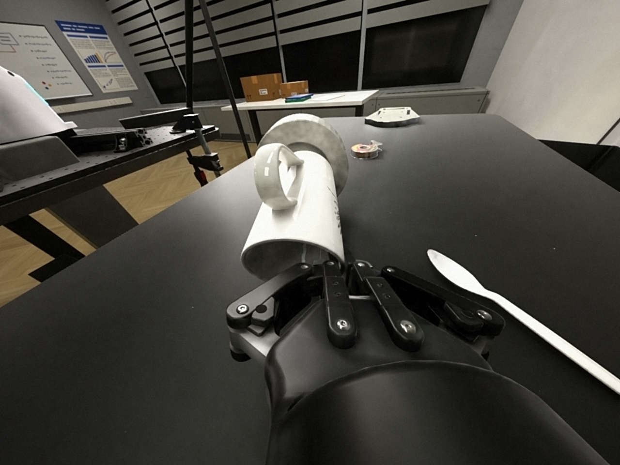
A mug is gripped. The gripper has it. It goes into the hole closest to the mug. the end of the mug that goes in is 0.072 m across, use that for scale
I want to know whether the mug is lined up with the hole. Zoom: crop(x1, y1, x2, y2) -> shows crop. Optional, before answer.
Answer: crop(200, 90, 420, 310)
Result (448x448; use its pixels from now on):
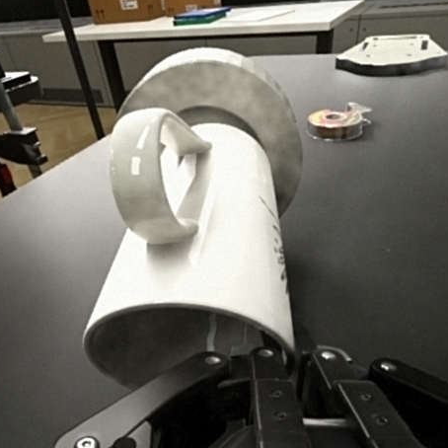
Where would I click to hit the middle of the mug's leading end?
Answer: [215, 176]
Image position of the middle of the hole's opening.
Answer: [206, 170]
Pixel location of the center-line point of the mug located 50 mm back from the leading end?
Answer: [207, 232]
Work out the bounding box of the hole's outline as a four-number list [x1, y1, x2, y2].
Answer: [146, 105, 266, 221]
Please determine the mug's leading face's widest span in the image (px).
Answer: 112 px
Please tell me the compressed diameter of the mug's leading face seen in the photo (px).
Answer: 96 px
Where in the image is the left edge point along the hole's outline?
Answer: [146, 157]
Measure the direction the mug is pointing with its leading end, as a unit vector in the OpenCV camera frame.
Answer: [0.07, -0.79, 0.61]
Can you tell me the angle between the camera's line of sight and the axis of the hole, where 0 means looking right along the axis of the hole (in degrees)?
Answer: 24°
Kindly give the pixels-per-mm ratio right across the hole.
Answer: 1.6
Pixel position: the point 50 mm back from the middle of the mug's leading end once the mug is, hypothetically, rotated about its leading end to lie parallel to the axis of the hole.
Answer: [208, 218]
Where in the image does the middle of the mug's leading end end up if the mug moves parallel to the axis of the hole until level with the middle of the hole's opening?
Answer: [216, 169]
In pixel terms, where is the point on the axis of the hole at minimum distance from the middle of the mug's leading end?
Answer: [204, 176]
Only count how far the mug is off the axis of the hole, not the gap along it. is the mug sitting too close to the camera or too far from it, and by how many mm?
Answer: too close to the camera, 2 mm
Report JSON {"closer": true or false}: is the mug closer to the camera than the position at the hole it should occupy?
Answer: {"closer": true}
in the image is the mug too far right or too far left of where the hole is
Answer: too far right
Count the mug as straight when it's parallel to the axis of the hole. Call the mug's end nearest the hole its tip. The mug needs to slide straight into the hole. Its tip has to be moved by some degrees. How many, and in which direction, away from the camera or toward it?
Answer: 10 degrees, away from the camera.
